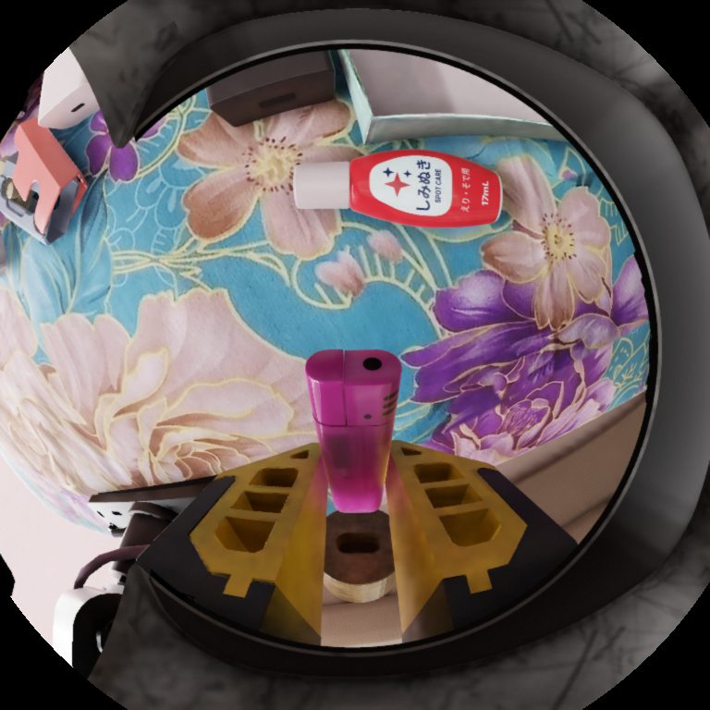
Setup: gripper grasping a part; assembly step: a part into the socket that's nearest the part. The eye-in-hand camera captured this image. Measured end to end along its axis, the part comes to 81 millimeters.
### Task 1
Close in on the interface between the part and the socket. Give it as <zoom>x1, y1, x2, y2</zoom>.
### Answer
<zoom>200, 250, 520, 570</zoom>
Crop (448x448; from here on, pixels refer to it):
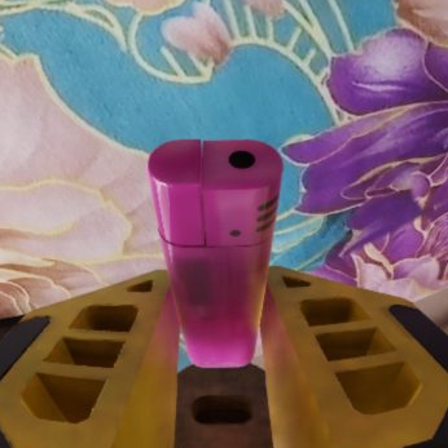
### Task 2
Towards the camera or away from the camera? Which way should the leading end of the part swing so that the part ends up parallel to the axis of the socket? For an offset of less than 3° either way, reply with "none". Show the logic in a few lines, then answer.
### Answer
Leading end at (221, 352)
50 mm back along its center line: (217, 270)
If it were straight, that would be at (216, 226)
The difference has a component of 38.0 px towards the camera
At about 3.13 px/mm, that's 38.0 / 3.13 = 12.1 mm
Its back end leans asin(12.1 / 50) = 14° that way, so its leading end points away from the camera
=> towards
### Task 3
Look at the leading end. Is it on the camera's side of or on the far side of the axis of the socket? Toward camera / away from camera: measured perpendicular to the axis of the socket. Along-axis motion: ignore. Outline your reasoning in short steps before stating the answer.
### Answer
Leading end at (221, 352), socket at (222, 409)
Gap along the axis ≈ 20.7 mm
Pushed straight in, it lands at (222, 384)
Its miss has a component of 24.8 px away from the camera
Scale that way ≈ 2.52 px/mm
Offset = 24.8 / 2.52 = 9.8 mm
=> far side
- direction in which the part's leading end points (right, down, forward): [0.02, 0.75, 0.66]
